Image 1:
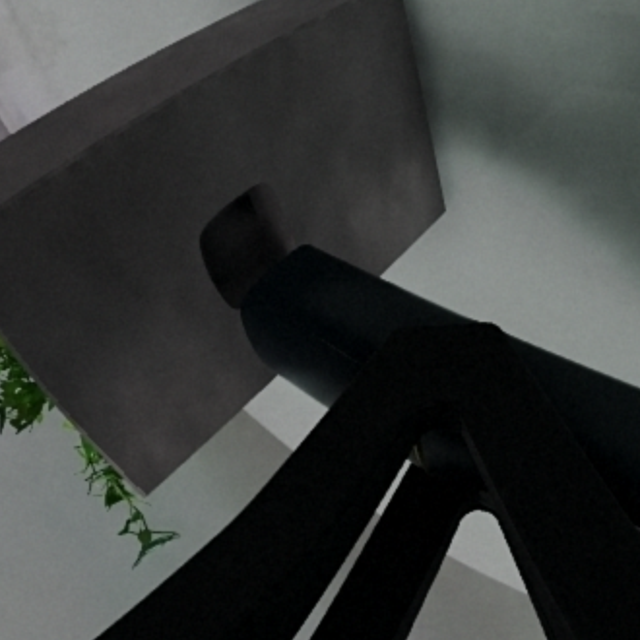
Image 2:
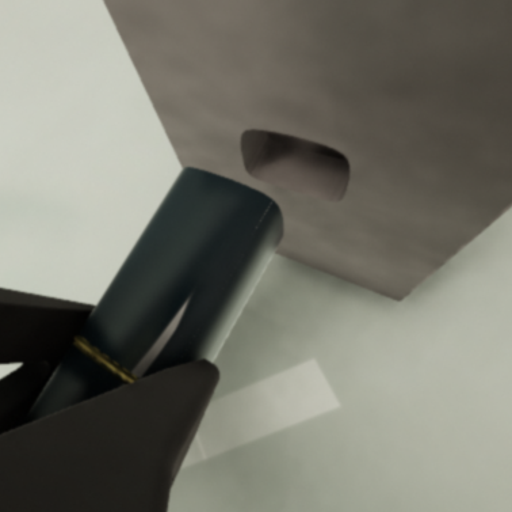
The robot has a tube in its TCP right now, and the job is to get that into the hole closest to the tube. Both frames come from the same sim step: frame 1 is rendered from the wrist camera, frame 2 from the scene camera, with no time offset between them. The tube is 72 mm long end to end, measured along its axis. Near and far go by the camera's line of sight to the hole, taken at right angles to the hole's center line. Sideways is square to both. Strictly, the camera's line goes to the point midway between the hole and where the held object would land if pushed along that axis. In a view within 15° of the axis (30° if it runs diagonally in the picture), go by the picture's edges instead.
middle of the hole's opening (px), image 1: (250, 249)
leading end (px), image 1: (288, 310)
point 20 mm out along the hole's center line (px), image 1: (322, 283)
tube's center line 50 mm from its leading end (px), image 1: (539, 445)
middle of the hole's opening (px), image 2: (291, 166)
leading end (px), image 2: (232, 201)
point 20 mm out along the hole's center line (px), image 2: (247, 251)
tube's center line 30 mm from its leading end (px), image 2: (152, 336)
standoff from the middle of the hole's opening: 13 mm
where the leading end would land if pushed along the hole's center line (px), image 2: (262, 146)
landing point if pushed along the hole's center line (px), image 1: (244, 286)

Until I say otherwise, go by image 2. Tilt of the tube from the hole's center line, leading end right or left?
right

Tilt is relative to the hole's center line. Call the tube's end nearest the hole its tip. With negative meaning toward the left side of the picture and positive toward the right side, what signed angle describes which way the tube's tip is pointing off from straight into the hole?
+2°

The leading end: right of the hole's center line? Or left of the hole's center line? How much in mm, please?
left, 7 mm

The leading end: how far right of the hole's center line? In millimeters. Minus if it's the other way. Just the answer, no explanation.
-7

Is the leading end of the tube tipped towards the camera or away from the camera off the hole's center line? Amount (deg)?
away, 1 degree

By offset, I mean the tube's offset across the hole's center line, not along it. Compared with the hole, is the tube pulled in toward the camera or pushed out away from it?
Pulled in
